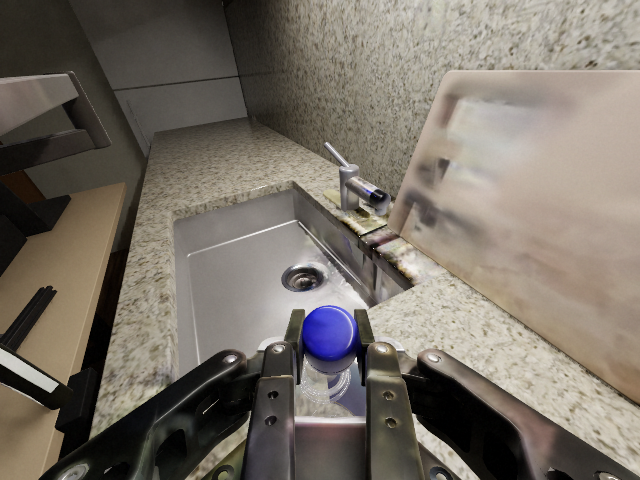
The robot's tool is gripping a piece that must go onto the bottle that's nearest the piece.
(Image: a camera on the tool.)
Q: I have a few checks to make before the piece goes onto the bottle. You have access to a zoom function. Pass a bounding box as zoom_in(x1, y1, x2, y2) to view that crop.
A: zoom_in(280, 280, 400, 400)
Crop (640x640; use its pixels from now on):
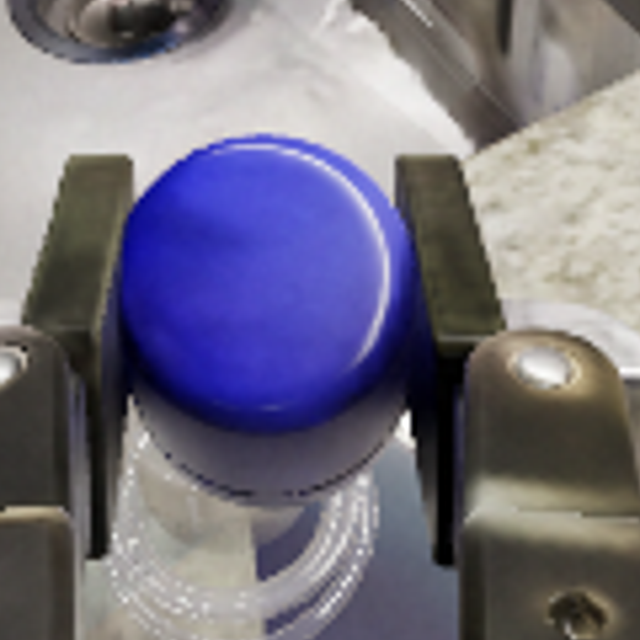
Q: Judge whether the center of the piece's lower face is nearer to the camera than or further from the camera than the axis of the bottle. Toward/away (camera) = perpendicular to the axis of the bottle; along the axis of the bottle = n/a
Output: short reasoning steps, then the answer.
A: Leading end at (270, 356), bottle at (216, 387)
Gap along the axis ≈ 8.7 mm
Pushed straight on, it lands at (274, 399)
Its miss has a component of 20.0 px nearer to the camera
Scale that way ≈ 8.42 px/mm
Offset = 20.0 / 8.42 = 2.4 mm
So: Nearer
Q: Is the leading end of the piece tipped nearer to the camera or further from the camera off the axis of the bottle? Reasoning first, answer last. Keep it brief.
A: Leading end at (270, 356)
20 mm back along its center line: (262, 275)
If it were straight, that would be at (259, 244)
The difference has a component of 29.9 px nearer to the camera
At about 8.82 px/mm, that's 29.9 / 8.82 = 3.4 mm
Its rear end leans asin(3.4 / 20) = 10° that way, so its leading end points further from the camera
So: Further
